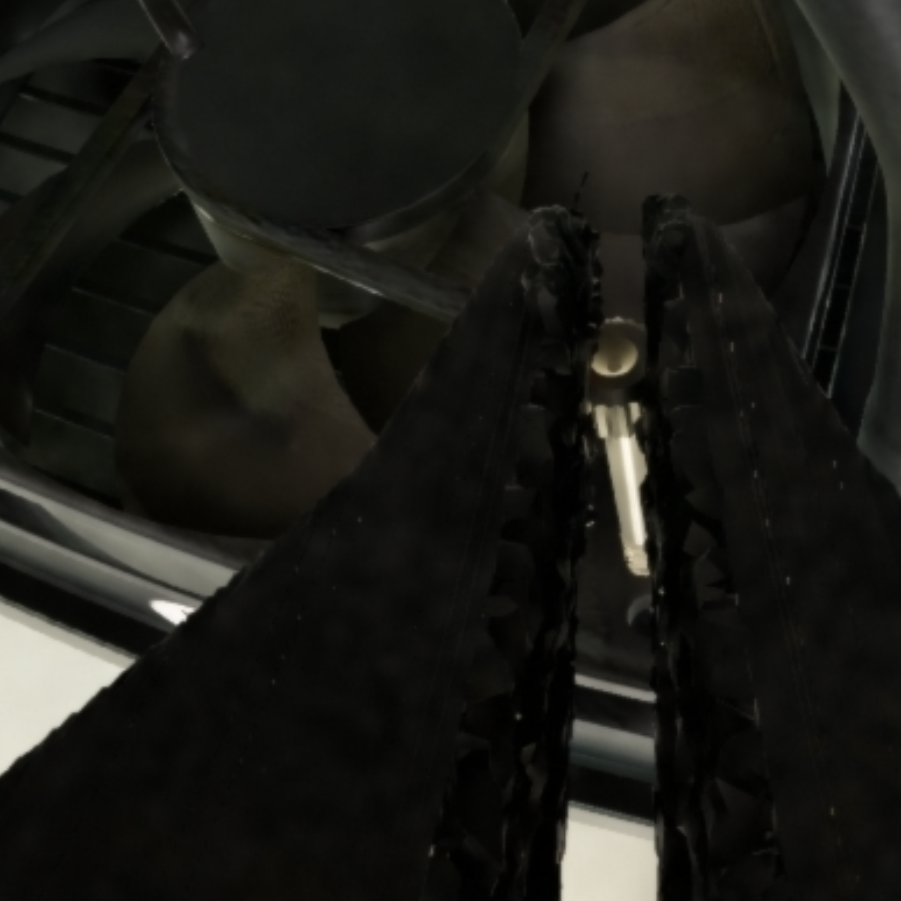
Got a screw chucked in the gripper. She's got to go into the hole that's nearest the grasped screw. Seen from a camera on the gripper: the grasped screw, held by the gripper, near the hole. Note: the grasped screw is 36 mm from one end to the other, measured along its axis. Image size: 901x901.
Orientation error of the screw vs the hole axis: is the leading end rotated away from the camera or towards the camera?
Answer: towards
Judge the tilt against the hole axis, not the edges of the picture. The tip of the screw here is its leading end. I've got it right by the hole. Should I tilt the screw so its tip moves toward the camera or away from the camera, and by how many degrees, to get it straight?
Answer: Tip away from the camera, 4°
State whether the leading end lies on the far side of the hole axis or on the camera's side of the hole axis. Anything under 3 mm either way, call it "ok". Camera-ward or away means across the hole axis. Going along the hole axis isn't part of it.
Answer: far side
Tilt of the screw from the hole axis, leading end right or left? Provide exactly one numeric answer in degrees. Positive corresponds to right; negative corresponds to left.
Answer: 0
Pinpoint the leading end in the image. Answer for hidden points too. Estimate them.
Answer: [645, 560]
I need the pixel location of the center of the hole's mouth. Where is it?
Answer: [652, 615]
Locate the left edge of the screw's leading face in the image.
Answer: [625, 563]
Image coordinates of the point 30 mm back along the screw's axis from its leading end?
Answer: [619, 397]
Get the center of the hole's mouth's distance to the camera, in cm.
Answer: 13.6 cm
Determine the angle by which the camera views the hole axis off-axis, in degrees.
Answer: 18°
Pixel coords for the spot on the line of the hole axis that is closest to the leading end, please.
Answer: [651, 611]
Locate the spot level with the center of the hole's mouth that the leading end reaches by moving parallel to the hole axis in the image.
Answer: [645, 564]
